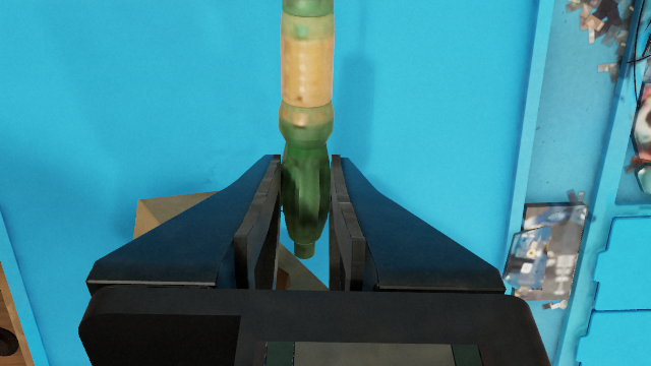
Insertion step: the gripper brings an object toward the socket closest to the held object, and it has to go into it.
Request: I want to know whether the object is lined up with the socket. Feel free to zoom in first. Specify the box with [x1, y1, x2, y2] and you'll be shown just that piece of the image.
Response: [130, 46, 450, 366]
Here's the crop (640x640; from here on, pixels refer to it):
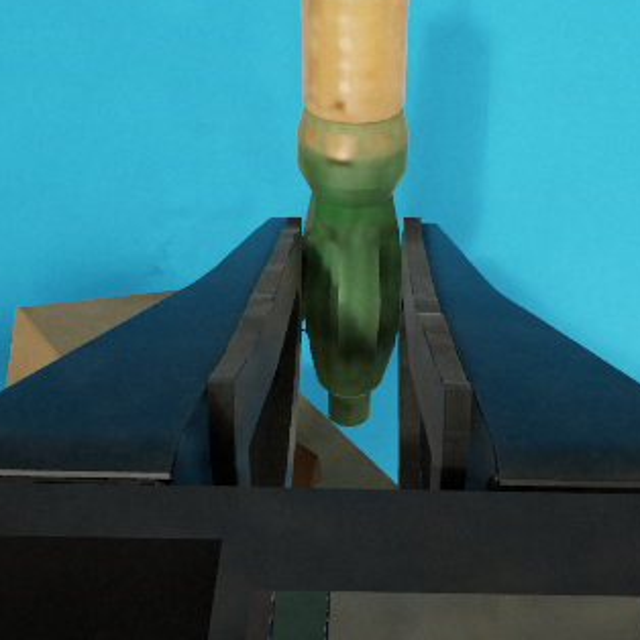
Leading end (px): (349, 414)
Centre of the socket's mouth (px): (271, 463)
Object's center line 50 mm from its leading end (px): (353, 131)
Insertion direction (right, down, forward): [-0.25, 0.88, 0.40]
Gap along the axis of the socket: 11.9 mm
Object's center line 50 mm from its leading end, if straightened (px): (431, 124)
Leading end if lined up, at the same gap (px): (287, 402)
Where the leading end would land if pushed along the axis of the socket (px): (332, 473)
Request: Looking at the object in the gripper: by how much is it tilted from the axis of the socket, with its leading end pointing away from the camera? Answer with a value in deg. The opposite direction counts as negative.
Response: 9
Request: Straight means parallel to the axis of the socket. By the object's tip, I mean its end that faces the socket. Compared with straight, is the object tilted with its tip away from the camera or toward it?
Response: It's tilted with its tip away from the camera.
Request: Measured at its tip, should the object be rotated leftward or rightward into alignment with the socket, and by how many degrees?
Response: Leftward, 12°
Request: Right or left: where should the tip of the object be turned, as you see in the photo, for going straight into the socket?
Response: left
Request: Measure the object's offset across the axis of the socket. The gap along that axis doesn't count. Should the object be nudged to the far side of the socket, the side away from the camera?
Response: No
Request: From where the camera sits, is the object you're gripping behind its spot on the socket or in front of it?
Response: Behind
